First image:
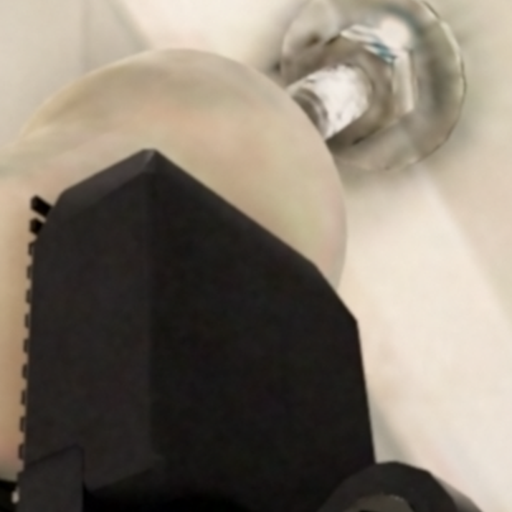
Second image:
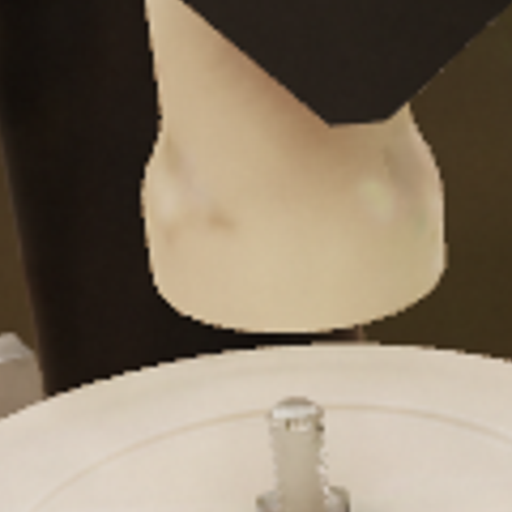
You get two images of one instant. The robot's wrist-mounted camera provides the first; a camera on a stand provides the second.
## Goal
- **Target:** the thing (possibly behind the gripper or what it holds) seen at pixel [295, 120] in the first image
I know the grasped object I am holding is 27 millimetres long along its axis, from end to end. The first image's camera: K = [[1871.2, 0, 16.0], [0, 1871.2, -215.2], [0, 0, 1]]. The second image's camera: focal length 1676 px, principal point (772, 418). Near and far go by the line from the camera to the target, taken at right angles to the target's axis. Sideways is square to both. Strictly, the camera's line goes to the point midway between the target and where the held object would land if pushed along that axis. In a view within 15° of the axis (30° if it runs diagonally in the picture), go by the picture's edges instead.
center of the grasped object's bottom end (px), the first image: (195, 208)
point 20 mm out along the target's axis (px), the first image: (177, 191)
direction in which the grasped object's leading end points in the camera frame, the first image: [0.51, -0.06, 0.86]
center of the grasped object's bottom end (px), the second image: (302, 269)
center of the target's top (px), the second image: (295, 407)
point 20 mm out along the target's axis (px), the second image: (275, 187)
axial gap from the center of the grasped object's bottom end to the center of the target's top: 0.0142 m
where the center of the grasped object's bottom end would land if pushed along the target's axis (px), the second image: (315, 423)
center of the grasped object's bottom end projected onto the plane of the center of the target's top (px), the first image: (277, 156)
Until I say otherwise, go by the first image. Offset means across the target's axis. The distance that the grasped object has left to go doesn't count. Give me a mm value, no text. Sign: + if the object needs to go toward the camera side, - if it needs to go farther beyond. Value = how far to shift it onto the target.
2.8
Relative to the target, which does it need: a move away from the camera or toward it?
toward
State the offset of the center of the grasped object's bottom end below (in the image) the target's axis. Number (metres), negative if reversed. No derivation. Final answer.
0.0016
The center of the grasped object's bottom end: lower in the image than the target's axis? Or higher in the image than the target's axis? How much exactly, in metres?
lower, 0.0016 m
